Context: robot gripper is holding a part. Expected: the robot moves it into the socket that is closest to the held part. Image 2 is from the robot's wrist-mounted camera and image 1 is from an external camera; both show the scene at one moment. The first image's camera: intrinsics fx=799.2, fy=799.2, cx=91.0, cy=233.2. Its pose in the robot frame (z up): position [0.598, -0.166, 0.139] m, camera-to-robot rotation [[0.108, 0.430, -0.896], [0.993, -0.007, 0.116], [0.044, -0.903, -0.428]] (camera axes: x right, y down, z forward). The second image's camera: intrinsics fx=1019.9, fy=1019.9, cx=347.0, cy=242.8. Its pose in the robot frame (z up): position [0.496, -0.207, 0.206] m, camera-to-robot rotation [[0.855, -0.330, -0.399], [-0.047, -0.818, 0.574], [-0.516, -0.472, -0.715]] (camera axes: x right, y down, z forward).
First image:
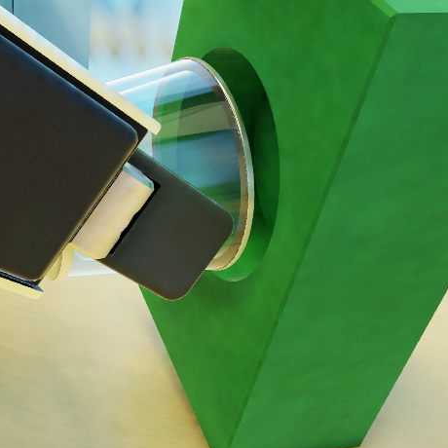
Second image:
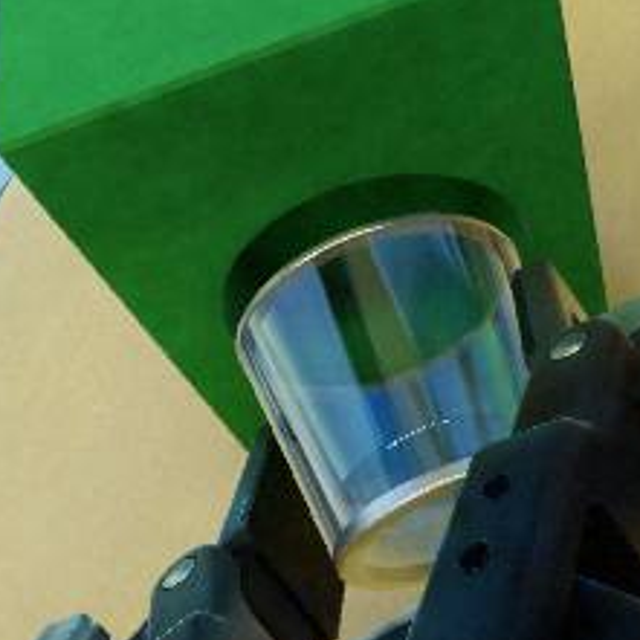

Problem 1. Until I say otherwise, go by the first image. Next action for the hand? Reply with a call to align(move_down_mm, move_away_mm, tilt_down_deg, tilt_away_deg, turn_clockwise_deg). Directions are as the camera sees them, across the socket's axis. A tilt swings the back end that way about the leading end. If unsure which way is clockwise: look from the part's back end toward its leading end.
align(0.5, -1.0, -6, 1, 0)
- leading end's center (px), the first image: x=200, y=164
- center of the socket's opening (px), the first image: x=221, y=165
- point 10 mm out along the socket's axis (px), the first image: x=181, y=168
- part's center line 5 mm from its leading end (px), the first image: x=181, y=168
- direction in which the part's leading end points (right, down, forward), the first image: [0.94, -0.18, 0.29]
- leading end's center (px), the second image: x=379, y=311
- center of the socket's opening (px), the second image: x=379, y=286
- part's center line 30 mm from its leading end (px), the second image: x=441, y=469
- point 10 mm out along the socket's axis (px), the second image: x=392, y=334
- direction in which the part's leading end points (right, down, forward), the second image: [-0.29, -0.75, 0.59]
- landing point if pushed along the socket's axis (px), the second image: x=373, y=289
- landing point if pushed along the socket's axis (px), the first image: x=219, y=163
